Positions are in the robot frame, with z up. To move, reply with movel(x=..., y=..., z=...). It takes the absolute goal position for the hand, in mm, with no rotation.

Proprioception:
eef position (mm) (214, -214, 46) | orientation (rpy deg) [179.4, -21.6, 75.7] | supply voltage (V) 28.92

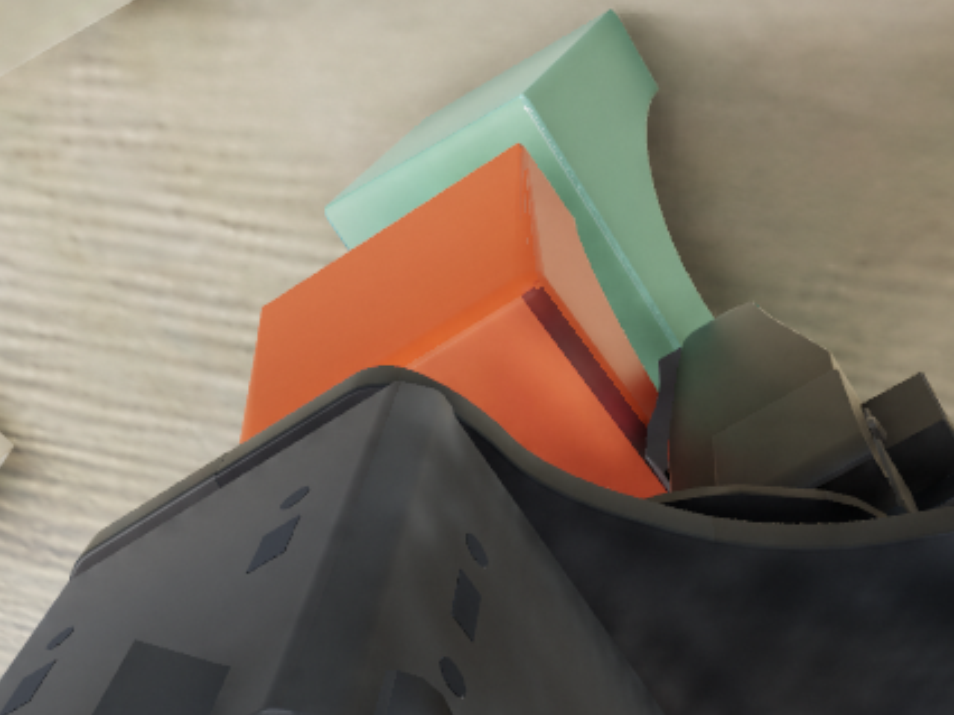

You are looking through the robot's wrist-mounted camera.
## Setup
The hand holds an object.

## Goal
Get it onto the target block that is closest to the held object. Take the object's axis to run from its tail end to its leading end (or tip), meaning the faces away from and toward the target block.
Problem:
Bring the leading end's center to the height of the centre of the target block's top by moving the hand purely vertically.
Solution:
movel(x=214, y=-214, z=34)
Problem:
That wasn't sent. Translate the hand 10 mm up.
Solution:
movel(x=214, y=-214, z=56)
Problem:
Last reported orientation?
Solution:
[179.4, -21.6, 75.7]
